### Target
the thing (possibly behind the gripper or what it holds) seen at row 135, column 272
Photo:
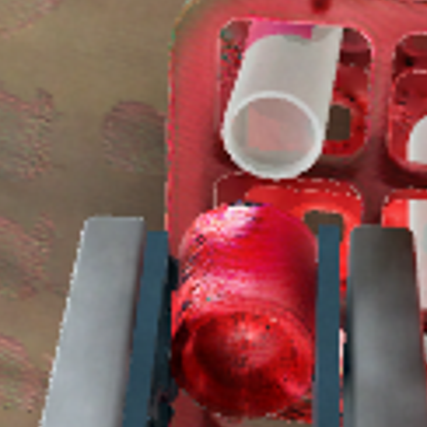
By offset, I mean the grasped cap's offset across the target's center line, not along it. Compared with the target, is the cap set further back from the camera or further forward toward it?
Further back
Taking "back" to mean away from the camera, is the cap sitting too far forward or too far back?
too far back
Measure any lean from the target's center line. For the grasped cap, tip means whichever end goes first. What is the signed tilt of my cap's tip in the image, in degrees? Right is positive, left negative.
-6°
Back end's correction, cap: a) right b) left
b
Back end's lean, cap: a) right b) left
a
